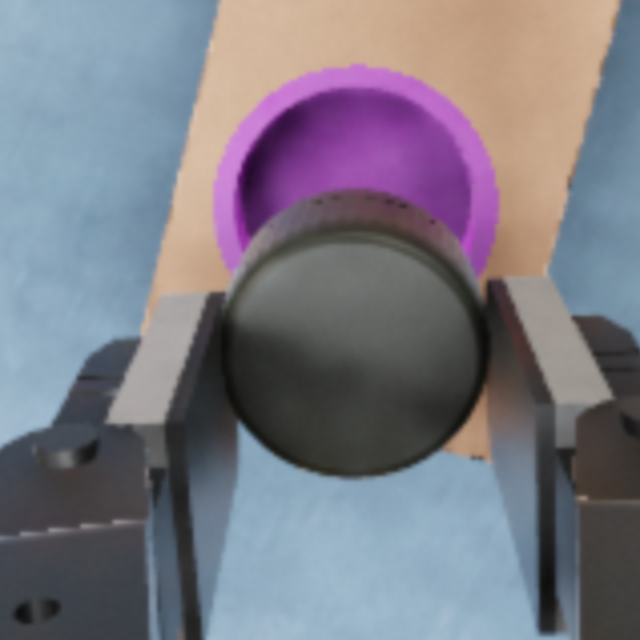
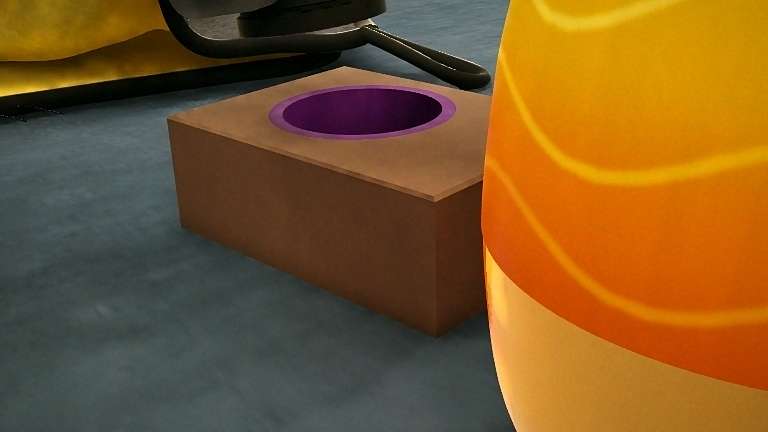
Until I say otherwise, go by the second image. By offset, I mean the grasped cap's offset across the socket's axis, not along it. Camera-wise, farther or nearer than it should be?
Farther
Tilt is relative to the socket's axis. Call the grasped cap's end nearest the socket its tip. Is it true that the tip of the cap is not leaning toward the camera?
No
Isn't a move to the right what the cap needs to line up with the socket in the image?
Yes
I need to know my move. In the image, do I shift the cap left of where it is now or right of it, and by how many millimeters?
Right of it, 9 mm
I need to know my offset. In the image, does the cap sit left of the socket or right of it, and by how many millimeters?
Left of it, 9 mm
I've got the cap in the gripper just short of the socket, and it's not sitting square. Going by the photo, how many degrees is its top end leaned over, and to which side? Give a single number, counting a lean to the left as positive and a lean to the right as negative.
7°
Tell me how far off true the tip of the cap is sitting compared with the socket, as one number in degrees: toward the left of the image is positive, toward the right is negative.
-7°
